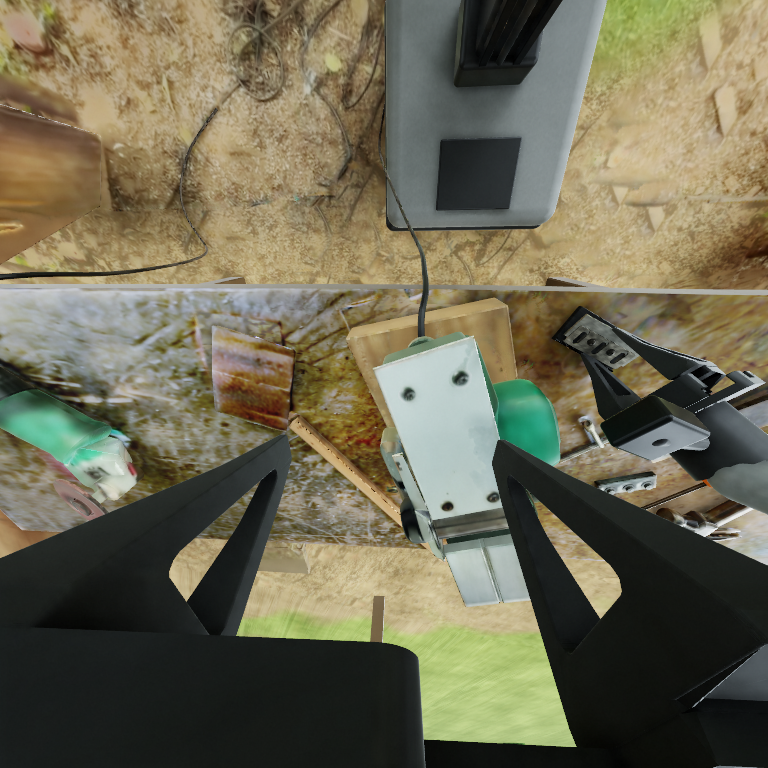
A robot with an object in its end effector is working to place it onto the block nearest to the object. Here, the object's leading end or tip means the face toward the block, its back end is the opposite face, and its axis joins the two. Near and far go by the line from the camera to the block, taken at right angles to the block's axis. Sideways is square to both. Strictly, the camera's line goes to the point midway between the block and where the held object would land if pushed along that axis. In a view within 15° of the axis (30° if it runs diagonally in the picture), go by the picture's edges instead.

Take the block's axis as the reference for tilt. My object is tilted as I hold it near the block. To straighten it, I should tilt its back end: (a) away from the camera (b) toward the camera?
a
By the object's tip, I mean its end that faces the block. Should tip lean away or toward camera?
toward
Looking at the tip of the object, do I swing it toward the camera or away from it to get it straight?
Toward
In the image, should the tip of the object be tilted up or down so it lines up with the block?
down
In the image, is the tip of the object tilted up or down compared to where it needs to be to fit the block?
up
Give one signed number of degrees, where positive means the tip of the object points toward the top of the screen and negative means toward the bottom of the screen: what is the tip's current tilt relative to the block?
16
